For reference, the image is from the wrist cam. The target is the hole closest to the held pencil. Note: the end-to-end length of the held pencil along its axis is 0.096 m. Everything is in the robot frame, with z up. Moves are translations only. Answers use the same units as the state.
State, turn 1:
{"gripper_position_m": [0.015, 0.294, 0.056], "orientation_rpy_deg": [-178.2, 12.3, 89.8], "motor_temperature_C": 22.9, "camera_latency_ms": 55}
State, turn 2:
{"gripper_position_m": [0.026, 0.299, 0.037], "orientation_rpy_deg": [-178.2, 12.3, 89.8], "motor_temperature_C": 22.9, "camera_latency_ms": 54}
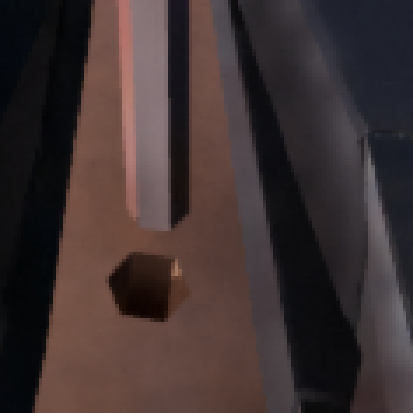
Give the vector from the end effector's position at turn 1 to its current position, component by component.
[0.011, 0.005, -0.019]

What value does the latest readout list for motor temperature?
22.9 C
